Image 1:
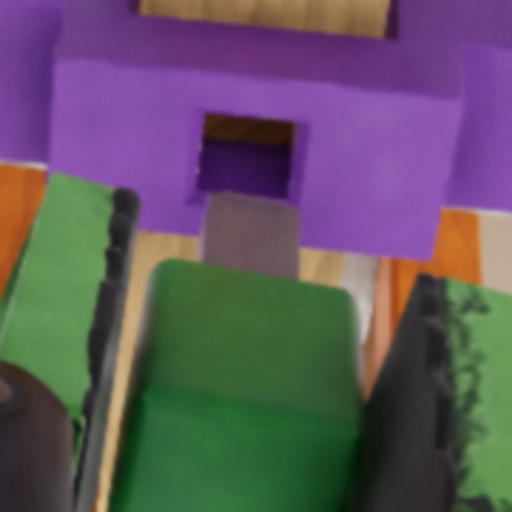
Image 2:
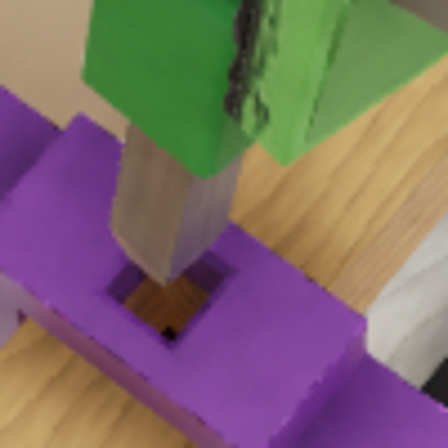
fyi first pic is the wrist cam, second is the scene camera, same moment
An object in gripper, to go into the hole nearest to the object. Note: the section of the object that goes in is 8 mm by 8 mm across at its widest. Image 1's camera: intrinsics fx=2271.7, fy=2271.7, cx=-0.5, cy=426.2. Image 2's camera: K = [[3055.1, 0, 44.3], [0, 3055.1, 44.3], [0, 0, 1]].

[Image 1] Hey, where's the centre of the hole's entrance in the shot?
(246,163)
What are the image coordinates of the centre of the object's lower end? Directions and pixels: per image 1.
(246,221)
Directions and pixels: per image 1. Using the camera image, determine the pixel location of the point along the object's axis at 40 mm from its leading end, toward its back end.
(233,431)
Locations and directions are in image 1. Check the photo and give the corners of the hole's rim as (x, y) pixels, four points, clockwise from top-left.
(199,114), (304,124), (292,210), (189,199)
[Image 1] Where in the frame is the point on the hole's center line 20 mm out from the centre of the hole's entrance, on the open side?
(234,299)
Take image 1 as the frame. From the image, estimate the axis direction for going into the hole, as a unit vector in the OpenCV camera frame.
[0.13, -0.65, 0.75]
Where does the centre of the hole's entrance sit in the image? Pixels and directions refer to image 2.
(163,280)
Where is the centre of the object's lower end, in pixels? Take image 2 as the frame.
(161,255)
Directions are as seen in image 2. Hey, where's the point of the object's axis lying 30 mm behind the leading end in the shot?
(200,71)
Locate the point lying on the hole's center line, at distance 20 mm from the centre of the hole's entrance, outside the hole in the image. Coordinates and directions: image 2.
(155,202)
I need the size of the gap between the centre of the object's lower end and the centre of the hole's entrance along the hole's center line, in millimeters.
8.3 mm
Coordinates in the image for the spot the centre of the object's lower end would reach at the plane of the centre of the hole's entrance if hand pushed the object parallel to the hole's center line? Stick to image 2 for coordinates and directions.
(165,287)
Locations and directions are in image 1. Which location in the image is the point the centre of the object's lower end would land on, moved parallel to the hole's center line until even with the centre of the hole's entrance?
(251,167)
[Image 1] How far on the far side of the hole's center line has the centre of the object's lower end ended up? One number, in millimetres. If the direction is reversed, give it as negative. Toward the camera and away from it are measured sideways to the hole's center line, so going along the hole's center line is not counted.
0.5
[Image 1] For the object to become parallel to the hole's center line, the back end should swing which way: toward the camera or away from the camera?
away
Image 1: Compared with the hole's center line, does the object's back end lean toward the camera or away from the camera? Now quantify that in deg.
toward, 14 degrees
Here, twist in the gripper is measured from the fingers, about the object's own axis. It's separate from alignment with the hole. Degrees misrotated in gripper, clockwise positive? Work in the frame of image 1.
-6°
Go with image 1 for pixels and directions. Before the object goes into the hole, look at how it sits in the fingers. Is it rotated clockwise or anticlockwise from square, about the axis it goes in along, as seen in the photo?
It's rotated anticlockwise from square.
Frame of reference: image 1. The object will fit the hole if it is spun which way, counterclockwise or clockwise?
counterclockwise
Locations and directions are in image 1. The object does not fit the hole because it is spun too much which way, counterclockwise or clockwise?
clockwise
